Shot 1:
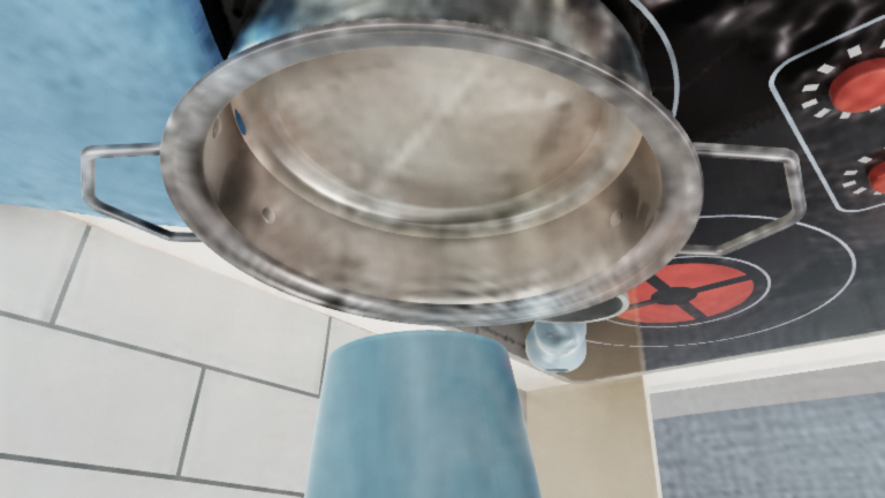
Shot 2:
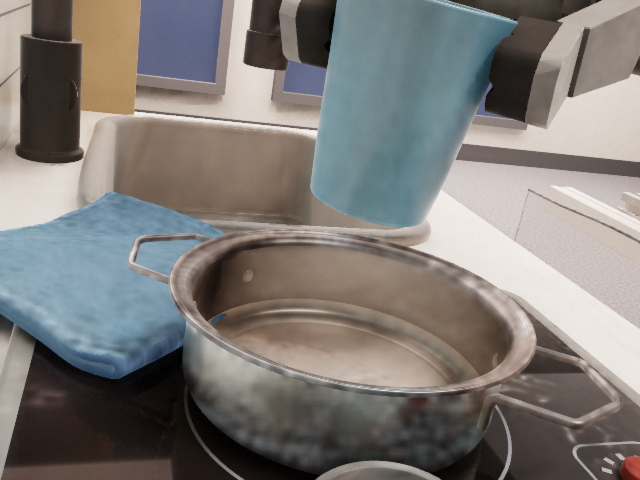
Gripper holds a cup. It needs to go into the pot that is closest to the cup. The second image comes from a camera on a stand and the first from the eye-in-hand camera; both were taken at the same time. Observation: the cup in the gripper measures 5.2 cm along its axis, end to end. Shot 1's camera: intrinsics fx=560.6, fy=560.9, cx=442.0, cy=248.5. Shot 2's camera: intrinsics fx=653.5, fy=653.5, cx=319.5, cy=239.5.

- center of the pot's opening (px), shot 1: (423,228)
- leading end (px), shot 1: (418,361)
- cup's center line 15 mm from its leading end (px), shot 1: (421,450)
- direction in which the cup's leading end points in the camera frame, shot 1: [-0.06, -0.88, 0.48]
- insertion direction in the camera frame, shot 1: [0.05, -0.87, 0.49]
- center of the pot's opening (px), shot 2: (349,290)
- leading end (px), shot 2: (368,201)
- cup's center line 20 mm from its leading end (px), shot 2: (390,128)
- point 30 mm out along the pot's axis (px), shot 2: (368,187)
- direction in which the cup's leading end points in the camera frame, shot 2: [-0.24, 0.89, 0.39]
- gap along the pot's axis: 27 mm
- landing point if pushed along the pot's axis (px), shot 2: (351,292)
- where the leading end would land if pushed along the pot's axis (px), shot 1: (427,230)
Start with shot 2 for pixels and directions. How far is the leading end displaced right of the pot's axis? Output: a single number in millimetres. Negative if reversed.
1
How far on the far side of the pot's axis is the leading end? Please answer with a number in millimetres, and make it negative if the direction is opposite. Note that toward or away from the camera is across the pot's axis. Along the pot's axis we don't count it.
-1
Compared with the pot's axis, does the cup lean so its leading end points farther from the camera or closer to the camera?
farther
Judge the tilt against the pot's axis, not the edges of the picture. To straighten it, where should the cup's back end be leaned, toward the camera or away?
It should be leaned away from the camera.
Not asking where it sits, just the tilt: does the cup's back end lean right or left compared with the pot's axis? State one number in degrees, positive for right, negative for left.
5.5
